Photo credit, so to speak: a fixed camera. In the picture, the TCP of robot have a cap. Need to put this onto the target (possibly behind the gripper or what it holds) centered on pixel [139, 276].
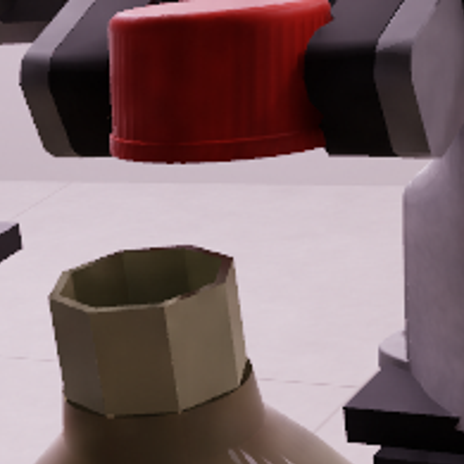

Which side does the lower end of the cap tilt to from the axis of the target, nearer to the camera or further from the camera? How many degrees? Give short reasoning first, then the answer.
If it were straight, the cap would be seen about 75° from end-on
It's seen about 82° from end-on
Its tail end leans 82 - 75 = 7° further from the camera, so its lower end points nearer to the camera
So: 7° nearer
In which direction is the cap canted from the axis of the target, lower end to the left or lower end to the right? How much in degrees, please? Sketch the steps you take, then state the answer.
Lower end at (225, 145)
10 mm back along its center line: (221, 71)
If it were straight, that would be at (216, 73)
The difference has a component of 5.9 px to the right
At about 7.62 px/mm, that's 5.9 / 7.62 = 0.8 mm
Its tail end leans asin(0.8 / 10) = 5° that way, so its lower end points to the left
So: 5° left
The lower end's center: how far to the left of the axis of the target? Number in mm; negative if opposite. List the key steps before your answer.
Lower end at (225, 145), target at (139, 276)
Gap along the axis ≈ 13.4 mm
Pushed straight on, it lands at (237, 238)
Its miss has a component of 102.3 px to the right
Scale that way ≈ 7.46 px/mm
Offset = 102.3 / 7.46 = 13.7 mm
So: -13.7
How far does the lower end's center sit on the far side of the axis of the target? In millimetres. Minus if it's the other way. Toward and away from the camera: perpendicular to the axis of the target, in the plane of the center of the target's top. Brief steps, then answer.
Lower end at (225, 145), target at (139, 276)
Gap along the axis ≈ 13.4 mm
Pushed straight on, it lands at (237, 238)
Its miss has a component of 24.0 px further from the camera
Scale that way ≈ 2.36 px/mm
Offset = 24.0 / 2.36 = 10.2 mm
So: 10.2
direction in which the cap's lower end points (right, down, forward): [0.10, 0.97, 0.23]
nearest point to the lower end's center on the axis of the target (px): (125, 182)
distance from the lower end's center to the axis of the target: 17.1 mm
